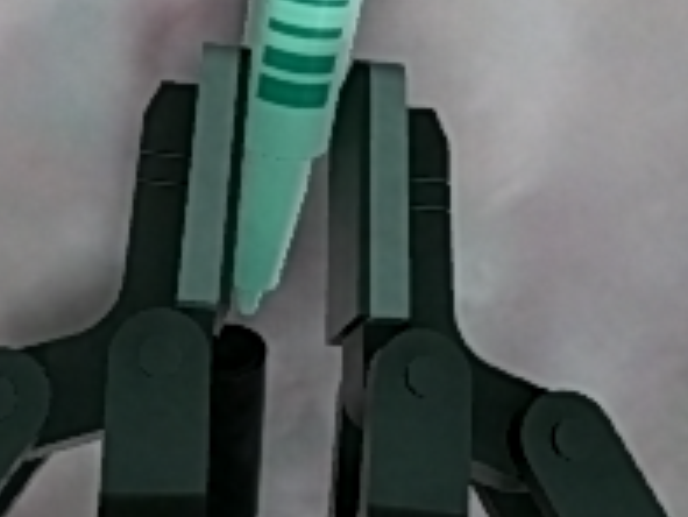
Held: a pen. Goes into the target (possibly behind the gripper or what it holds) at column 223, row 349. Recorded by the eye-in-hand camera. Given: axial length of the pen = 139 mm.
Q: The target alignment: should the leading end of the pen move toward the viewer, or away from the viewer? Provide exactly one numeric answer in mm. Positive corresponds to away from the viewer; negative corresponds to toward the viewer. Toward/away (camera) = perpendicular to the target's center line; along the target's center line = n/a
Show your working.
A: Leading end at (246, 311), target at (223, 349)
Gap along the axis ≈ 6.6 mm
Pushed straight in, it lands at (246, 340)
Its miss has a component of 8.5 px away from the viewer
Scale that way ≈ 3.43 px/mm
Offset = 8.5 / 3.43 = 2.5 mm
So: -2.5
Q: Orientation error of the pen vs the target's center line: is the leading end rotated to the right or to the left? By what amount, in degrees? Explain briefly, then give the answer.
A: Leading end at (246, 311)
50 mm back along its center line: (294, 60)
If it were straight, that would be at (245, 52)
The difference has a component of 48.4 px to the right
At about 6.44 px/mm, that's 48.4 / 6.44 = 7.5 mm
Its back end leans asin(7.5 / 50) = 9° that way, so its leading end points to the left
So: Left, 9°
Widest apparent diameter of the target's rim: 66 px
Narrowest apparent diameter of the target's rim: 42 px
